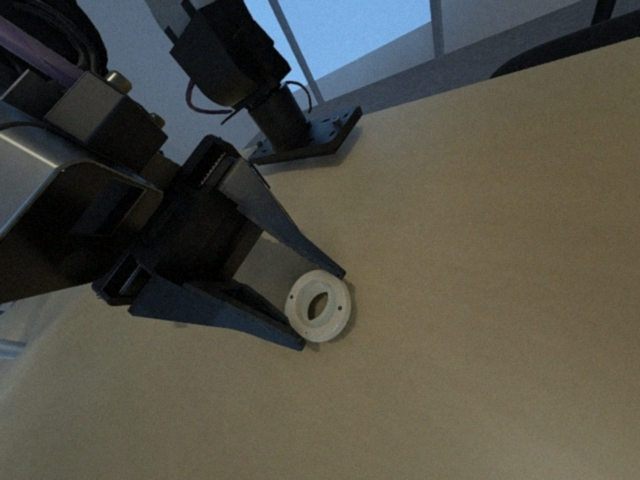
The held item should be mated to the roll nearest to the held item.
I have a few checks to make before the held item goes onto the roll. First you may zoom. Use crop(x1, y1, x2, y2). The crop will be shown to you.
crop(220, 230, 410, 420)
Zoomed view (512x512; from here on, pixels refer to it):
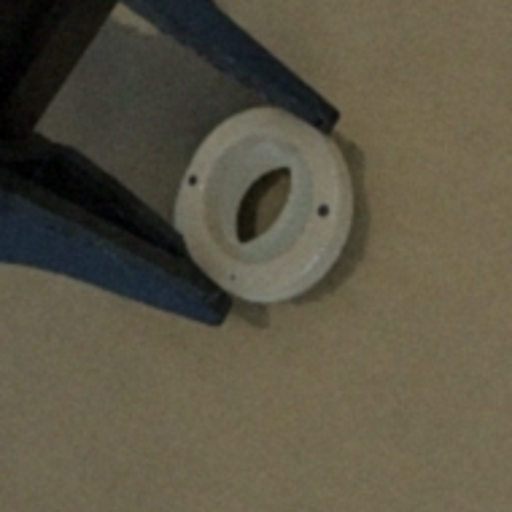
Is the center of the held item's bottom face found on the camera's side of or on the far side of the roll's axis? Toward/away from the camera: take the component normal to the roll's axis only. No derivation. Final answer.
camera's side
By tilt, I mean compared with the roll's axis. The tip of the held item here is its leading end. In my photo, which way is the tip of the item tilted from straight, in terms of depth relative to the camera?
Away from the camera
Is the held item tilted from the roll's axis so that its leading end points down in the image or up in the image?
up
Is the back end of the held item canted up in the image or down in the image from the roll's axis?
down
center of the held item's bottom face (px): [271, 200]
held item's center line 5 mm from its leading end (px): [260, 196]
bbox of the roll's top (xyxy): [172, 109, 323, 283]
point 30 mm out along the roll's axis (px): [169, 135]
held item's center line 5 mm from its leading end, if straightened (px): [260, 192]
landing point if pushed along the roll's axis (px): [282, 208]
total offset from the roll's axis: 12.5 mm
